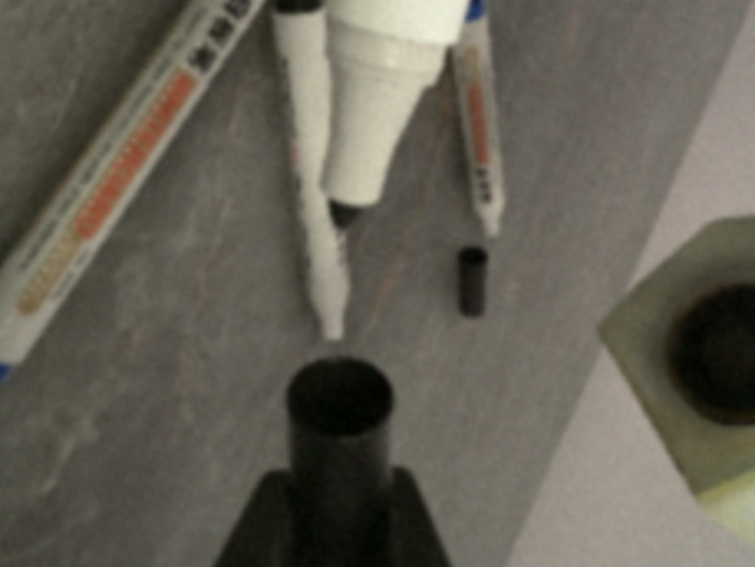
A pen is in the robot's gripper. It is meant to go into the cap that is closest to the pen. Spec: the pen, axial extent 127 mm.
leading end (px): (339, 228)
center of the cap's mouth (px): (339, 394)
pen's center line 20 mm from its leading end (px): (381, 60)
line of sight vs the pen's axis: 61°
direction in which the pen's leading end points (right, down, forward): [-0.22, 0.91, 0.34]
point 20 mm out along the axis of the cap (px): (339, 260)

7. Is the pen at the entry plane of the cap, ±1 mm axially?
no
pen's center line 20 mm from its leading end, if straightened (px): (339, 56)
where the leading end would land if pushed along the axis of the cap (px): (339, 394)

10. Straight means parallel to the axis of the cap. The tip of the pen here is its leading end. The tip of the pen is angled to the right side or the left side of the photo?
It is angled to the left side.

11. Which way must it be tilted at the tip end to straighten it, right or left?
right
